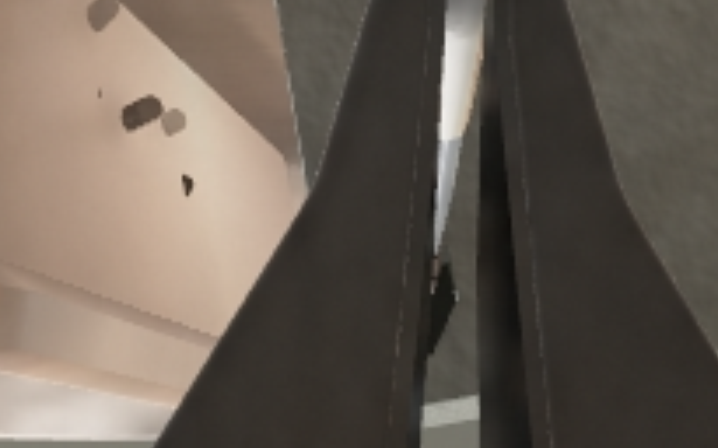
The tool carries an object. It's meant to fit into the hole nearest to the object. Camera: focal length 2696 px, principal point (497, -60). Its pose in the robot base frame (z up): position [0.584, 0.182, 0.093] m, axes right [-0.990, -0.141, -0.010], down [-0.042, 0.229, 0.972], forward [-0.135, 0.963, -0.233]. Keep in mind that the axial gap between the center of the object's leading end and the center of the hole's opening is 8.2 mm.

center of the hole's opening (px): (423, 300)
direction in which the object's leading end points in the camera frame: [-0.06, 0.39, 0.92]
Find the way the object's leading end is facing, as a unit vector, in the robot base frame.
[-0.08, 0.98, 0.16]
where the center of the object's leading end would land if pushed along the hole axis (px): (428, 274)
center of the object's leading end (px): (427, 264)
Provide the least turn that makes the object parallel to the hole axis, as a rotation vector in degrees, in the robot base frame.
[-9, -1, 3]
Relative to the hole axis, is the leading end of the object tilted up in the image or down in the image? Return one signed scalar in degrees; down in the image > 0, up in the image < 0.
9
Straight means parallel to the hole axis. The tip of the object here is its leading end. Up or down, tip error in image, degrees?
Down 9°
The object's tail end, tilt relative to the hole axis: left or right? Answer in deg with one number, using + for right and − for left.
3
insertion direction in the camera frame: [-0.01, 0.23, 0.97]
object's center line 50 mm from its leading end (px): (452, 81)
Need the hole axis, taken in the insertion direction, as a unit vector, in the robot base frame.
[-0.13, 0.99, 0.00]
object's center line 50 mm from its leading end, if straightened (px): (417, 187)
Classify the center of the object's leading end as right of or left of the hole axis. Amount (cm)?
right, 0.05 cm
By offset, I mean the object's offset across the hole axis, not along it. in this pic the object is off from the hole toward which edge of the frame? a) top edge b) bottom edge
a
